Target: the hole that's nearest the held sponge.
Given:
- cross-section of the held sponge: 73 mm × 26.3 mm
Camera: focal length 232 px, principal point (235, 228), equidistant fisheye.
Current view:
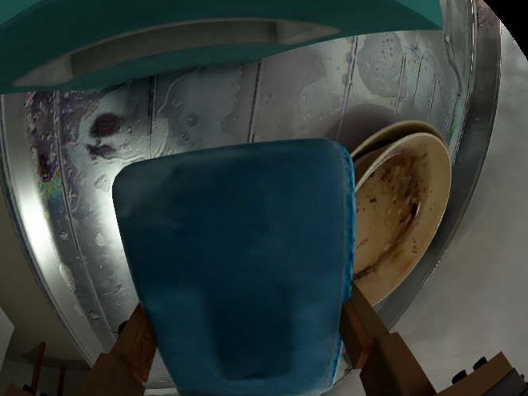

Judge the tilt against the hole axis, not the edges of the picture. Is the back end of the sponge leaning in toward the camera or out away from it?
toward
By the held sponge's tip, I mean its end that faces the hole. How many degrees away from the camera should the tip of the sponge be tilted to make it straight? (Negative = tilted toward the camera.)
-19°
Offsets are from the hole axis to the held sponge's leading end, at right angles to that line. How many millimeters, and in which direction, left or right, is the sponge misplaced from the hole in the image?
10.4 mm, right
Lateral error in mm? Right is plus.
10.4 mm
